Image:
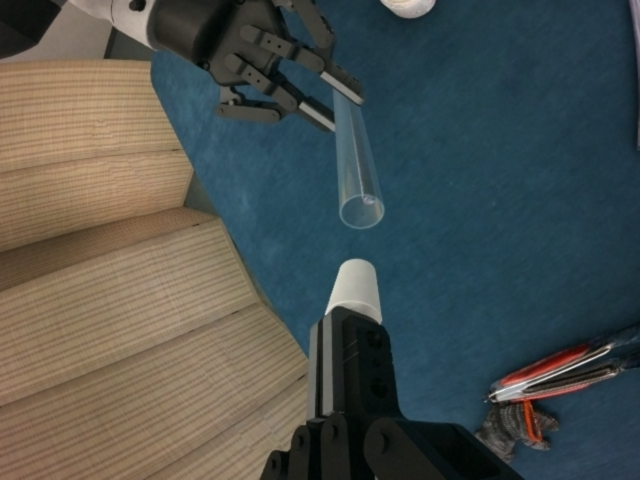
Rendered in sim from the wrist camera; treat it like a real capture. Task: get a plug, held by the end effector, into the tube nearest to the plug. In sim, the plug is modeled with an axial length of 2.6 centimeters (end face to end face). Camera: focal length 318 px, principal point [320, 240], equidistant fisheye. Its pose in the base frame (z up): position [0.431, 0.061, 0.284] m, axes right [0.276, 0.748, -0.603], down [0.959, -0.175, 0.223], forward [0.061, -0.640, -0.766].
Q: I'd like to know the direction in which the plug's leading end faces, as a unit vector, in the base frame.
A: [-0.51, -0.27, -0.81]
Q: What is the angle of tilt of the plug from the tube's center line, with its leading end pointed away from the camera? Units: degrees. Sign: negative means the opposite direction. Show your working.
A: Leading end at [357, 271]
20 mm back along its center line: [354, 307]
If it were straight, that would be at [360, 310]
The difference has a component of 3.1 px nearer to the camera
At about 1.43 px/mm, that's 3.1 / 1.43 = 2.2 mm
Its back end leans asin(2.2 / 20) = 6° that way, so its leading end points further from the camera
Final answer: 6
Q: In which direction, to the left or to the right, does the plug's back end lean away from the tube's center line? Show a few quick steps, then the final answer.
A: Leading end at [357, 271]
20 mm back along its center line: [354, 307]
If it were straight, that would be at [360, 310]
The difference has a component of 5.8 px to the left
At about 2.63 px/mm, that's 5.8 / 2.63 = 2.2 mm
Its back end leans asin(2.2 / 20) = 6° that way, so its leading end points to the right
Final answer: Left
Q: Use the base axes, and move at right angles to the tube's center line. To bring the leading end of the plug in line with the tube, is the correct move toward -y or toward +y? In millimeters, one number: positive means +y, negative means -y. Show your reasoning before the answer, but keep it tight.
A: Move to the right ≈ 4.6 mm, along [0.17, 0.84, -0.52]
Move further from the camera ≈ -8.6 mm, along [0.77, -0.44, -0.46]
y: 4.6 × 0.84 + -8.6 × -0.44 = 7.6 mm
Final answer: 7.6
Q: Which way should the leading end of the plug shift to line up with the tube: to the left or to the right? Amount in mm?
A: Right, 4.6 mm
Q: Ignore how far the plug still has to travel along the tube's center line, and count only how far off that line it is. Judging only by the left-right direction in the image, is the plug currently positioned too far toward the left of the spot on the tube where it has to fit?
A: Yes
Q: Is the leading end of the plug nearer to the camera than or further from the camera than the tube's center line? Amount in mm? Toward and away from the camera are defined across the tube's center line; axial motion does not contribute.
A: Further, 8.6 mm
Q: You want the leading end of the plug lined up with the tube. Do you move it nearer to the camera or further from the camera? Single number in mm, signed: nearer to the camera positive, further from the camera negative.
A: 8.6
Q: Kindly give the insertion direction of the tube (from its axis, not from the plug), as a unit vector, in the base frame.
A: [-0.62, -0.32, -0.72]
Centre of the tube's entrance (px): [362, 212]
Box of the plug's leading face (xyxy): [339, 257, 375, 283]
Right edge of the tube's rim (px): [382, 210]
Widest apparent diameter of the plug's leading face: 36 px
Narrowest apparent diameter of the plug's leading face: 26 px
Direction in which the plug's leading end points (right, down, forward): [0.15, -0.62, 0.77]
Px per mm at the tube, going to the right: 2.2
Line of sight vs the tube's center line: 40 degrees
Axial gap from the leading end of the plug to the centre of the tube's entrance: 27.4 mm
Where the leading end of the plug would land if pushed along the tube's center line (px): [354, 227]
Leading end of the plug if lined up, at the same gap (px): [367, 256]
